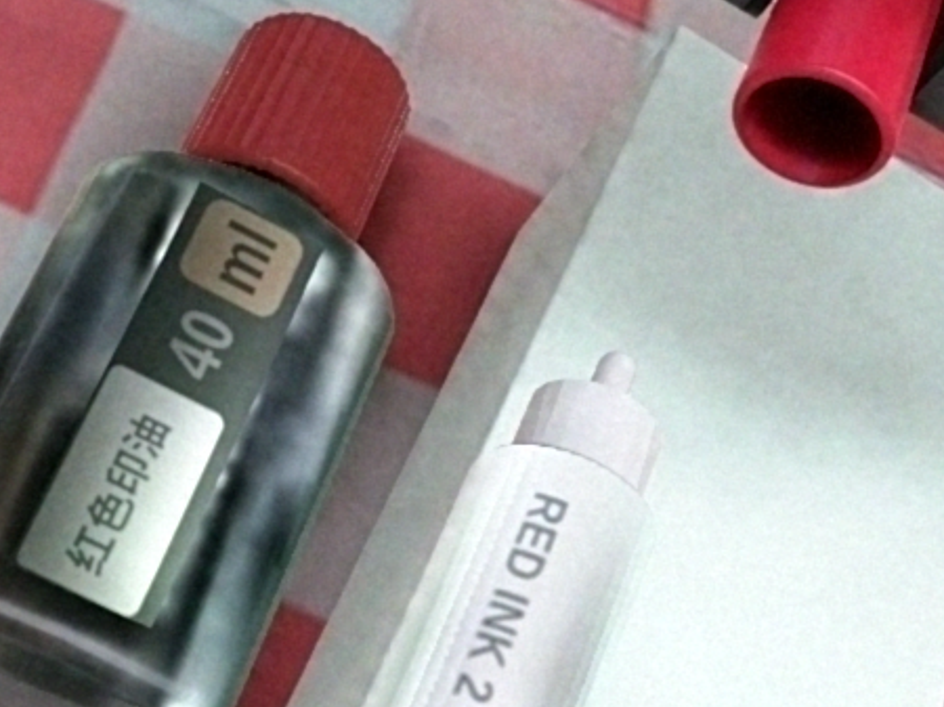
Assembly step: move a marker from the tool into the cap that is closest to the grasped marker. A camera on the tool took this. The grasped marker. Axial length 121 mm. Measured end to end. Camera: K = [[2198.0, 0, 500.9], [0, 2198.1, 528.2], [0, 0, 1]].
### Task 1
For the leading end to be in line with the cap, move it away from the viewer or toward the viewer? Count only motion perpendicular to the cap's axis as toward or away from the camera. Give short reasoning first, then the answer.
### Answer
Leading end at (622, 355), cap at (811, 131)
Gap along the axis ≈ 27.1 mm
Pushed straight in, it lands at (723, 112)
Its miss has a component of 13.4 px away from the viewer
Scale that way ≈ 8.49 px/mm
Offset = 13.4 / 8.49 = 1.6 mm
Answer: Toward
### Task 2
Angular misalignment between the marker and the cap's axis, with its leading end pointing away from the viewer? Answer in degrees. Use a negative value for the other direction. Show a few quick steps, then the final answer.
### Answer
If it were straight, the marker would be seen about 53° from end-on
It's seen about 54° from end-on
Its tail end leans 54 - 53 = 1° away from the viewer, so its leading end points toward the viewer
Answer: -1
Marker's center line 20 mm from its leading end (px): (538, 563)
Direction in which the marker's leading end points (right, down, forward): [0.33, -0.79, 0.51]
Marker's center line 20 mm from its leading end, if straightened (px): (537, 561)
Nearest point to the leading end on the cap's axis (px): (717, 378)
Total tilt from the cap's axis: 1°
